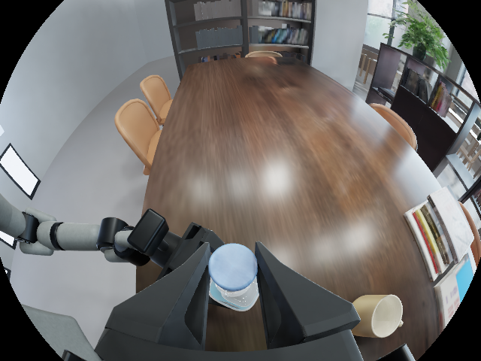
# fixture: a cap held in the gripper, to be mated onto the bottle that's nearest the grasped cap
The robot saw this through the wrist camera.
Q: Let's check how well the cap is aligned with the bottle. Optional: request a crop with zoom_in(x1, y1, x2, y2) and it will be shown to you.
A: zoom_in(190, 230, 290, 330)
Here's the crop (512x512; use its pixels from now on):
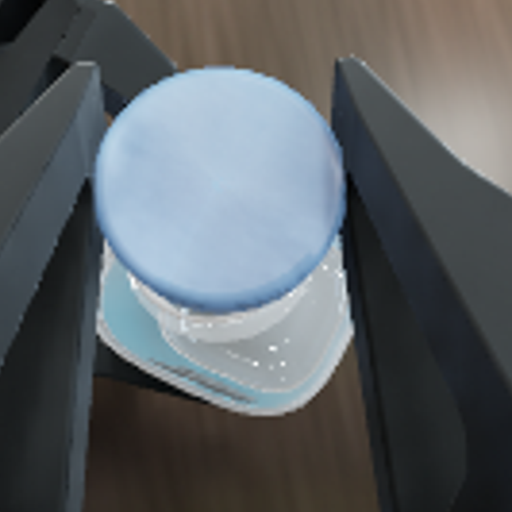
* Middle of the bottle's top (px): (208, 240)
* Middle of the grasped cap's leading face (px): (221, 203)
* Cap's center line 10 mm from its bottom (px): (220, 191)
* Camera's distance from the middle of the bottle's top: 14.4 cm
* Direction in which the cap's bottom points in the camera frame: [-0.02, 0.63, 0.78]
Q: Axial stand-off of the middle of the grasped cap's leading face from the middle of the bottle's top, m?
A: Can't tell exactly when looking along the axis: about 0.0090 to 0.0240 m. A side view would help.
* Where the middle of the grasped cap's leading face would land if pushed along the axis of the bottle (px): (233, 224)
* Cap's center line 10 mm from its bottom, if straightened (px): (214, 191)
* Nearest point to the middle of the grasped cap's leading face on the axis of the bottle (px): (192, 222)
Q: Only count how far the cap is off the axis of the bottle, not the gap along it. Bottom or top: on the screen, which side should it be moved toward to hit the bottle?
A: bottom
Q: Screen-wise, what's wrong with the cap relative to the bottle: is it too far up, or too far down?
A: It's too far up on the screen.
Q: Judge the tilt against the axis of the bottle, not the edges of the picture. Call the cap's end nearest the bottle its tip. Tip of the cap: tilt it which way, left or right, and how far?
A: 4° to the right
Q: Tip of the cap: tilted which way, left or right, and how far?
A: 4° to the left
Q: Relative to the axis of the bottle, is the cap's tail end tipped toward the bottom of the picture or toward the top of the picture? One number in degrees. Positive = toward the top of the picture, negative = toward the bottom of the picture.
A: 0
